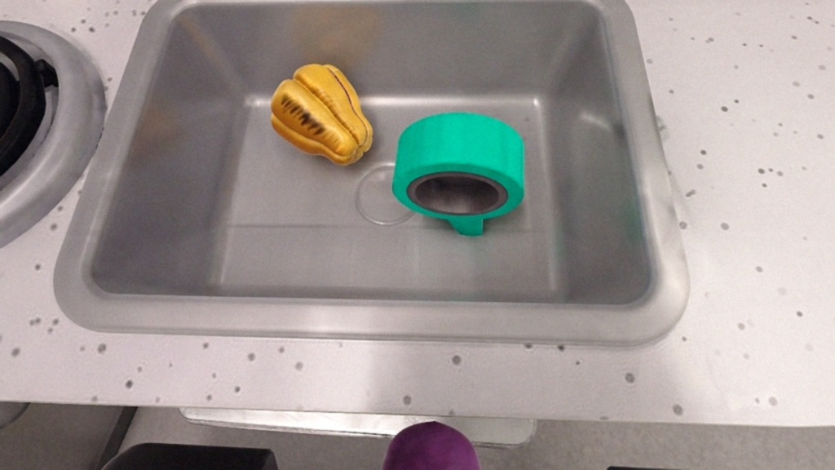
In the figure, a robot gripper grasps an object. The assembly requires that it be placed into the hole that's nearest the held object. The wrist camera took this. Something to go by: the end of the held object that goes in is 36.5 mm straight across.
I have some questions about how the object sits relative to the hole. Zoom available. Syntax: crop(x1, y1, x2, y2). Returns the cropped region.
crop(220, 90, 600, 470)
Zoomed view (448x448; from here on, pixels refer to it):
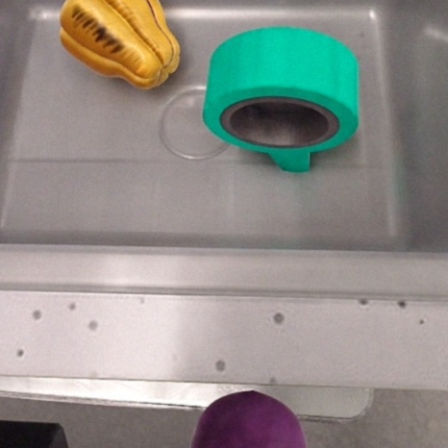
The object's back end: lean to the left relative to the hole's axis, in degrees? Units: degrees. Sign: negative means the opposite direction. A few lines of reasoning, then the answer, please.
Leading end at (253, 390)
10 mm back along its center line: (250, 424)
If it were straight, that would be at (250, 424)
The difference has a component of 0.3 px to the right
At about 3.16 px/mm, that's 0.3 / 3.16 = 0.1 mm
Its back end leans asin(0.1 / 10) = 1° that way, so its leading end points to the left
Final answer: -1
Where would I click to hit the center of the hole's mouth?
(278, 125)
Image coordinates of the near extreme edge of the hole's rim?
(280, 101)
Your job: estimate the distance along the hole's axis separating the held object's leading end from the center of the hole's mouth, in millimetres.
95.5 mm
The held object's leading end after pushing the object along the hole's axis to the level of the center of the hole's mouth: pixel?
(273, 124)
